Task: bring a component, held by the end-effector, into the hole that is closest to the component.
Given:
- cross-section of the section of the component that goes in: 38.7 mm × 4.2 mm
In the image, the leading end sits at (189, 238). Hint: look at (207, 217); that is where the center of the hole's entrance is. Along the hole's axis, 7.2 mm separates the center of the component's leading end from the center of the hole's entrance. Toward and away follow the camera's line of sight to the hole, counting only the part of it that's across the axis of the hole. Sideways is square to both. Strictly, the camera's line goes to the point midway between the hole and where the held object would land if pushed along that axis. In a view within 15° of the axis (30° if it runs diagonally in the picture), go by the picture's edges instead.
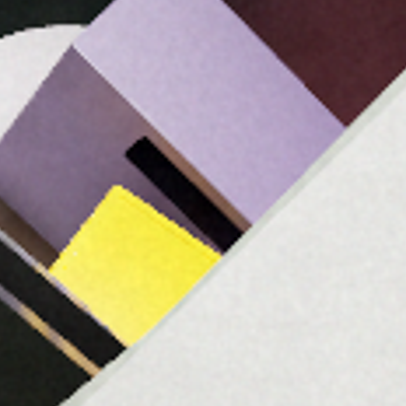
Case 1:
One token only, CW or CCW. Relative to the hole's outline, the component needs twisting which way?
CW
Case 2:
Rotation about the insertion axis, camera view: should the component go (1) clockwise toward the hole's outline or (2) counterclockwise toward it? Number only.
1
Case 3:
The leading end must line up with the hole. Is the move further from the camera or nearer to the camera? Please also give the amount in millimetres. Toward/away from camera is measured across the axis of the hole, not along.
0.3 mm nearer
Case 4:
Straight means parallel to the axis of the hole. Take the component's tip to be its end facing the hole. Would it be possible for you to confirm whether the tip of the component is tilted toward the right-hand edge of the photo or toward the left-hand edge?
It is tilted toward the left-hand edge.
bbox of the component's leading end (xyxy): [111, 181, 270, 295]
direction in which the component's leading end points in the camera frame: [0.50, -0.71, 0.50]
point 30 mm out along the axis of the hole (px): (134, 311)
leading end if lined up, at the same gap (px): (190, 238)
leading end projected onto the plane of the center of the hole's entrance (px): (206, 217)
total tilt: 3°
